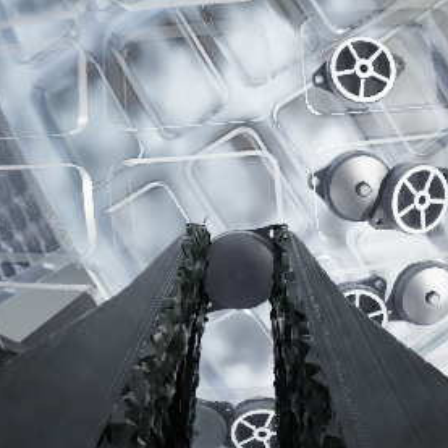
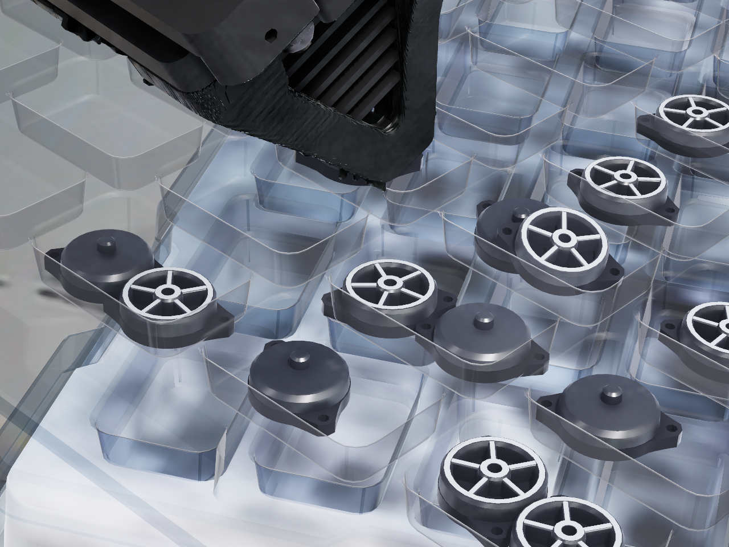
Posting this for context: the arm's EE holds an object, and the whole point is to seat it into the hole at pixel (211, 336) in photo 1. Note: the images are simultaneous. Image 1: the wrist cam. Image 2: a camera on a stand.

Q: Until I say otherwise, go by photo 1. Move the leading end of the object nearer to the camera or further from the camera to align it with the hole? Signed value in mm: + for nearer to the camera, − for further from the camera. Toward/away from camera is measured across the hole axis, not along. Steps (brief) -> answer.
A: Photo 1: leading end at (240, 267), hole at (211, 336)
Photo 2: leading end at (358, 162), hole at (262, 190)
Let g be the gap along the axis, d the offset away from photo 1's camera, and s the offset to the right in photo 1
s ≈ 4.5 mm
In photo 1 it looks -17.6 mm out along the axis: 0.4 g + 0.92 d - 0.04 s = -17.6
In photo 2 it looks 6.2 mm out along the axis: 0.85 g - 0.27 d - 0.46 s = 6.2
Solving: g = 3.3 mm, d = -20.4 mm
Final answer: -20.4

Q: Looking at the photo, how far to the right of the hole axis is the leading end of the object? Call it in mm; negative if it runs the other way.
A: 4.5
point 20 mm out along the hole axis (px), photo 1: (204, 371)
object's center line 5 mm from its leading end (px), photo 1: (240, 271)
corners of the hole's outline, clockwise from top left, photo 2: (146, 174), (239, 130), (380, 207), (288, 257)
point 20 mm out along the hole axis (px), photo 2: (263, 106)
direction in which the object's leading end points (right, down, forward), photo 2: [-0.07, 0.83, 0.56]
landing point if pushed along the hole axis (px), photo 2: (357, 175)
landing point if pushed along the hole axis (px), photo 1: (240, 264)
